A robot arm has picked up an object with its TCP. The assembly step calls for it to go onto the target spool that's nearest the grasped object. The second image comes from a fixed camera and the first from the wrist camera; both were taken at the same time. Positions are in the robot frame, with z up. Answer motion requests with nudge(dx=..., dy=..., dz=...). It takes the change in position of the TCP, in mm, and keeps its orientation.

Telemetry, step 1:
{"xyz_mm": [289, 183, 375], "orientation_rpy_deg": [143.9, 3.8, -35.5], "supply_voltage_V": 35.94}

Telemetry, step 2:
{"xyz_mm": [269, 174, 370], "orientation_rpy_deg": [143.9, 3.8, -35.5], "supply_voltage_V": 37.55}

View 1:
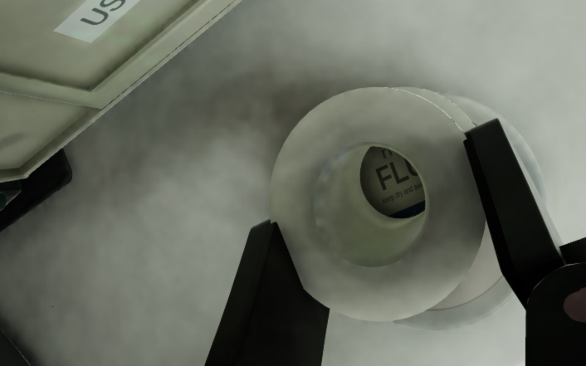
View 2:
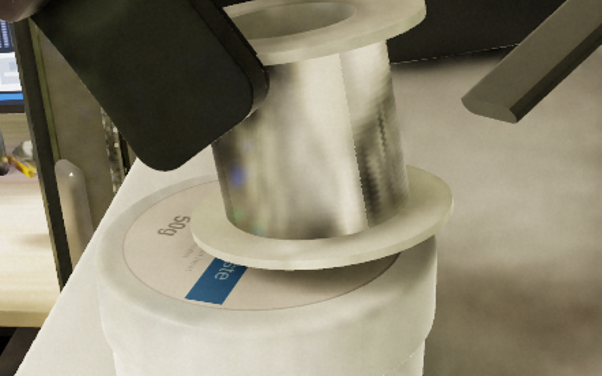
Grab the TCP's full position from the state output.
[269, 174, 370]
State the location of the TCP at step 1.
[289, 183, 375]
